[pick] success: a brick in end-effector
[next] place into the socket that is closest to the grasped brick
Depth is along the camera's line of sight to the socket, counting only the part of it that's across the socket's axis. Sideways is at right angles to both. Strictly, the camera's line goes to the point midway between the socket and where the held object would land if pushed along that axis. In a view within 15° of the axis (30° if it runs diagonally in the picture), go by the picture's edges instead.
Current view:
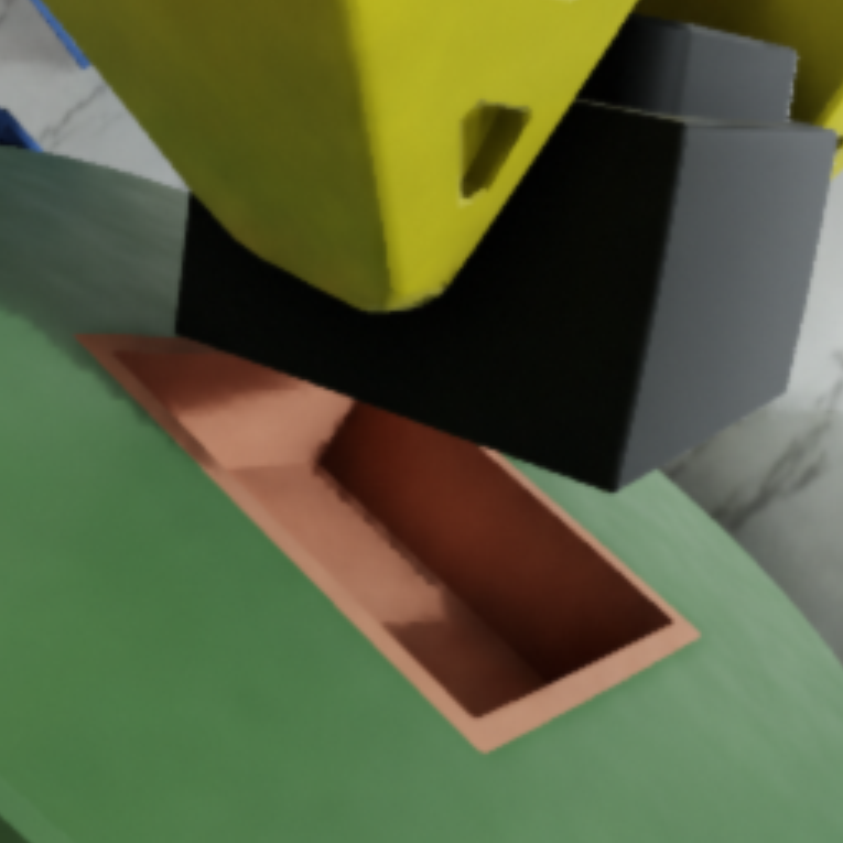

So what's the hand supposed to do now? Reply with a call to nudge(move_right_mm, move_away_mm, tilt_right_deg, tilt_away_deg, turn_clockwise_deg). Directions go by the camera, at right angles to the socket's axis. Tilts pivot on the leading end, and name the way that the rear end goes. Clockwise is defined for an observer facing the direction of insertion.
nudge(0.4, -0.2, 22, 2, 1)
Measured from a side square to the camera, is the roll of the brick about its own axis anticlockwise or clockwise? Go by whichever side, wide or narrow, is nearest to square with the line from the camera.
clockwise
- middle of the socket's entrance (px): (418, 499)
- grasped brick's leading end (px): (502, 365)
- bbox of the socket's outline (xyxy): [109, 351, 675, 720]
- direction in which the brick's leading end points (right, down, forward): [-0.10, 0.96, 0.27]
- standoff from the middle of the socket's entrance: 11 mm
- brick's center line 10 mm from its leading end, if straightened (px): (582, 240)
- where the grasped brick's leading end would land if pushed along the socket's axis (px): (415, 495)
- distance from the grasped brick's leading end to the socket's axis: 0 mm
